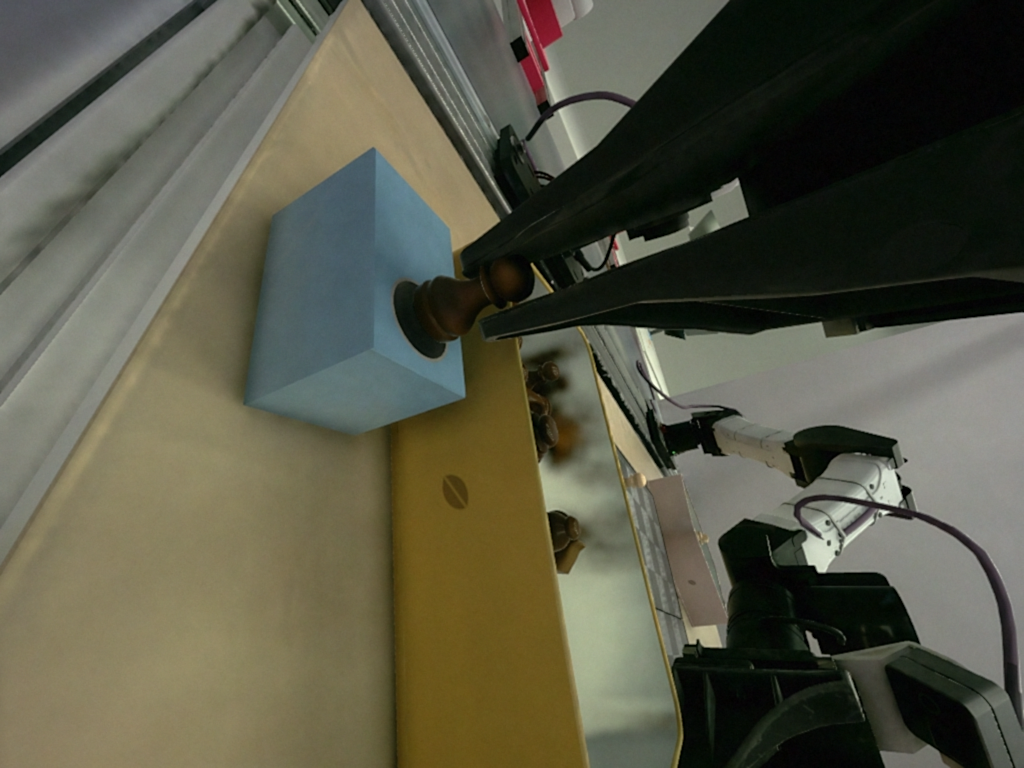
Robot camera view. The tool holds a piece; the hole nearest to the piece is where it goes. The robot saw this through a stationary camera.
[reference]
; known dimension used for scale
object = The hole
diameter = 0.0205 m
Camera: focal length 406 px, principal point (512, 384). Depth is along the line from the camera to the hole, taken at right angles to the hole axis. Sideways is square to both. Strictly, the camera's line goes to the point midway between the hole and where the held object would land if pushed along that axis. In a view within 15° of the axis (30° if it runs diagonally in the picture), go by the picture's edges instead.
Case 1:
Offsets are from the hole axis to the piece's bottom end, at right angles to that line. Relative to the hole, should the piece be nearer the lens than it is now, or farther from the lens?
Nearer

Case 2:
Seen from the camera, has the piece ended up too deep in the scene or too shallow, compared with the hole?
Too deep

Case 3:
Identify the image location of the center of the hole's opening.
(422, 319)

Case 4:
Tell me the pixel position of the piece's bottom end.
(431, 315)

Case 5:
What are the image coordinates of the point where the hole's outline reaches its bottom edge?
(440, 357)

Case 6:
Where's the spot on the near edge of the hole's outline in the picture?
(401, 329)

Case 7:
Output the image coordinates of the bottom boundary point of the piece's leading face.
(445, 343)

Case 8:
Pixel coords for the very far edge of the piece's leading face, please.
(444, 309)

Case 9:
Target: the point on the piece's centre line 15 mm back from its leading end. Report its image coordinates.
(481, 291)

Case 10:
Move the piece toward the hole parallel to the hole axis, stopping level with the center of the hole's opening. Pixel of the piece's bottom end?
(426, 317)

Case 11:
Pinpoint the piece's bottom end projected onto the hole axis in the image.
(427, 317)
